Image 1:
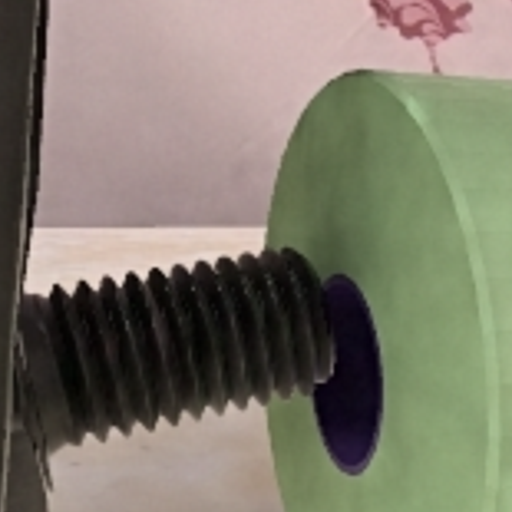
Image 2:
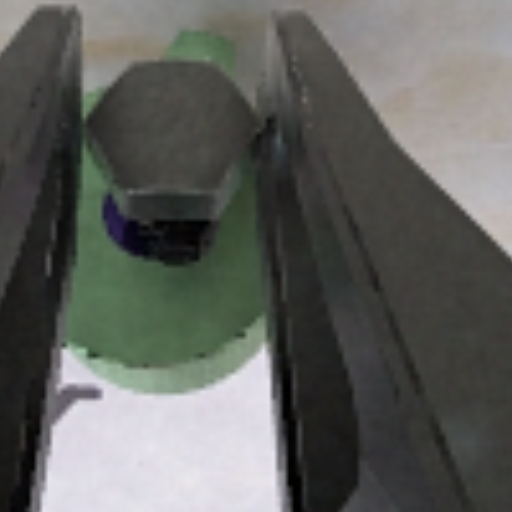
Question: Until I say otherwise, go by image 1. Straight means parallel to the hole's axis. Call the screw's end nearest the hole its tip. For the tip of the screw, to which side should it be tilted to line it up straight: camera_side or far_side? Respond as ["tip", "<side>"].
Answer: ["tip", "far_side"]
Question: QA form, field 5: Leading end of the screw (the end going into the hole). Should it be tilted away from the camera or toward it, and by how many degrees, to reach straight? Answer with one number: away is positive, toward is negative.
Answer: 3°
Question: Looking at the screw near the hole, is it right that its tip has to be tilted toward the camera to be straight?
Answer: No
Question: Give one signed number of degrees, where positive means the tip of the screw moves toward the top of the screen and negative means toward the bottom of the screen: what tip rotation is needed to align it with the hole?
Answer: -8
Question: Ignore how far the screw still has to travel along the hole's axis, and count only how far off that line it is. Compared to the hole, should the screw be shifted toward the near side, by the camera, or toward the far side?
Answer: Toward the near side, 3.2 mm.
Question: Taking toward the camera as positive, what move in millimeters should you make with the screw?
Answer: 3.2 mm
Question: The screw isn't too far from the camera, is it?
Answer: Yes, it is.
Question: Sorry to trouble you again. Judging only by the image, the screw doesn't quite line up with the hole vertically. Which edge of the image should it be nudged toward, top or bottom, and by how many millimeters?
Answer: Bottom, 5.5 mm
